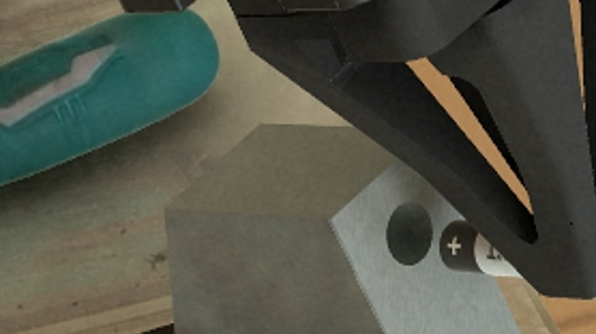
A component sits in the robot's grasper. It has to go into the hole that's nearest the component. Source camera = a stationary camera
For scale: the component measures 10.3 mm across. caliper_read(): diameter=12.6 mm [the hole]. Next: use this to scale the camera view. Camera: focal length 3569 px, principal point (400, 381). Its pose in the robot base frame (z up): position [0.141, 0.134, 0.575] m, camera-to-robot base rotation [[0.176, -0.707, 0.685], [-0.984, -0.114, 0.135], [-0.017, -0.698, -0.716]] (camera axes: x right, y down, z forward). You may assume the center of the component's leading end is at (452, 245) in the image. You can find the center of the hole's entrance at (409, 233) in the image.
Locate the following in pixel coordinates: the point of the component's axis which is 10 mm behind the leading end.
(488, 247)

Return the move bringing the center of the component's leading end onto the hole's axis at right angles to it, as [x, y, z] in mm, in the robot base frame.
[-0.1, 1.3, 2.2]

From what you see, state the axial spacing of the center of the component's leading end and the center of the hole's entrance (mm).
10 mm

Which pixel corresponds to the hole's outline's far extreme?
(432, 235)

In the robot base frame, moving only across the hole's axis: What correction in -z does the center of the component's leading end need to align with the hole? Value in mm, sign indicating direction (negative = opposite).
-2

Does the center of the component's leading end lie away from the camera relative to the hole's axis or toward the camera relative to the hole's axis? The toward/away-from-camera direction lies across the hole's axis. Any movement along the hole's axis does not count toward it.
away

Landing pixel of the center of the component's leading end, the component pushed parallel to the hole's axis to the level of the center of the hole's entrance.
(416, 242)

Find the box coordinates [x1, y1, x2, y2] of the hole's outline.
[386, 201, 432, 265]

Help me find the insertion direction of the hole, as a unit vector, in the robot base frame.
[0.43, 0.78, -0.45]

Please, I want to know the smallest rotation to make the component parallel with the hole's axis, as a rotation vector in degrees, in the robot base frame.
[-1, 0, -1]

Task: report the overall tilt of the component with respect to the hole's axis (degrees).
1°
